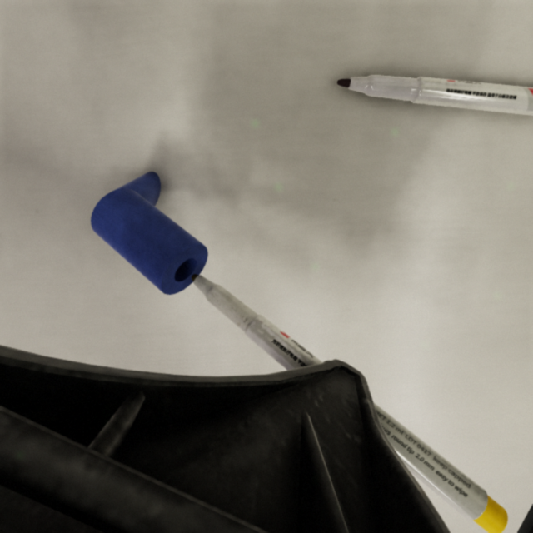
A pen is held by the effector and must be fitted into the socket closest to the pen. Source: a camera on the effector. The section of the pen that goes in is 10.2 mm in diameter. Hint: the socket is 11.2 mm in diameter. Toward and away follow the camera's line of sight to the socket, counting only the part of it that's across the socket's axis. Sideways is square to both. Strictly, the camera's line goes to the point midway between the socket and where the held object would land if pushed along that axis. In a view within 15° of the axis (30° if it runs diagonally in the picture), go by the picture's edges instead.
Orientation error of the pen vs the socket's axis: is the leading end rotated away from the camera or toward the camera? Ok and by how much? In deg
Toward, 5.0°

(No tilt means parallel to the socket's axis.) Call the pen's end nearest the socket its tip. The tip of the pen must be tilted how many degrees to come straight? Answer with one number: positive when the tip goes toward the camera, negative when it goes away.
-5.0°

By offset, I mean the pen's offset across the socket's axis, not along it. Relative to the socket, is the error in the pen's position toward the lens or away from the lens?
Away from the lens
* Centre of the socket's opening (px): (185, 270)
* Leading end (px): (192, 275)
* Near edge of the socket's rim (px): (180, 265)
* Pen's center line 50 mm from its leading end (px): (291, 355)
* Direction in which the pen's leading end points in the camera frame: [-0.78, -0.58, 0.22]
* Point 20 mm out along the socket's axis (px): (223, 301)
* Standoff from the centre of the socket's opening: 1.0 mm
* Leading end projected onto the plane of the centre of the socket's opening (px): (190, 274)
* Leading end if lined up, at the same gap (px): (187, 271)
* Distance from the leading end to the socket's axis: 5.6 mm
